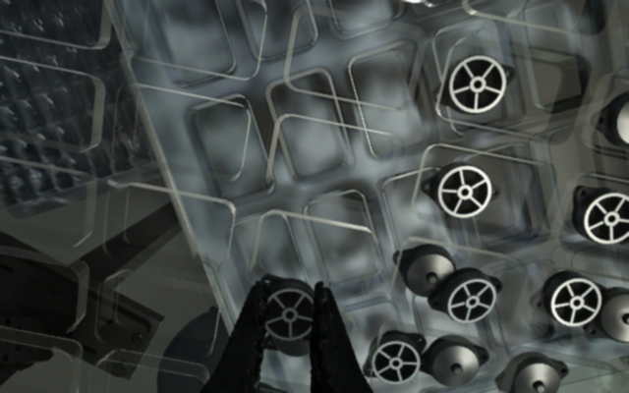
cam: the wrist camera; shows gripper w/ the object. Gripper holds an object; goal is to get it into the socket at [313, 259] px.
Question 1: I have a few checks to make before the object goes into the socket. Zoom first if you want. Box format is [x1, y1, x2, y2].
[130, 103, 420, 393]
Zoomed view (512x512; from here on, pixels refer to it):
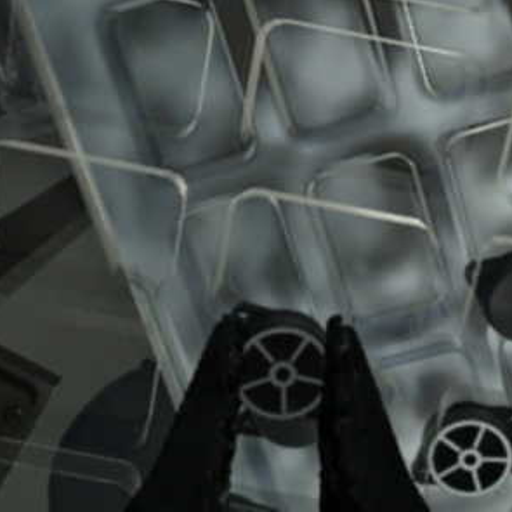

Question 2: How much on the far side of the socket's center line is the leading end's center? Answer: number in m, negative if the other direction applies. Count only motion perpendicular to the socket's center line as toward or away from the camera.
0.0139

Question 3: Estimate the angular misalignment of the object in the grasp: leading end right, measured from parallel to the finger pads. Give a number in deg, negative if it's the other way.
-1

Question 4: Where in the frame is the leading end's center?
(281, 358)

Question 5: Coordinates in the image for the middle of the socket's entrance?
(324, 275)

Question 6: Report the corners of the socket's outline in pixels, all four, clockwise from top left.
(227, 188), (446, 231), (416, 359), (205, 318)

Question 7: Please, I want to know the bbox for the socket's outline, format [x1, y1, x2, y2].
[205, 188, 446, 359]

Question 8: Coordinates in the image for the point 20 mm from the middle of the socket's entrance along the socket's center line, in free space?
(320, 317)

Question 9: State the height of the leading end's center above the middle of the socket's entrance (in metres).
0.0087 m

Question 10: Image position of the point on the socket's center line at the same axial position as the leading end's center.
(322, 292)

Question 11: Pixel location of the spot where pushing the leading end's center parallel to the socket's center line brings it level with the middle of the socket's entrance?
(285, 338)

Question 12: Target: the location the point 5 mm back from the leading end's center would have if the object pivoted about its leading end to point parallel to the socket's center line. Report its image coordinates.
(279, 371)
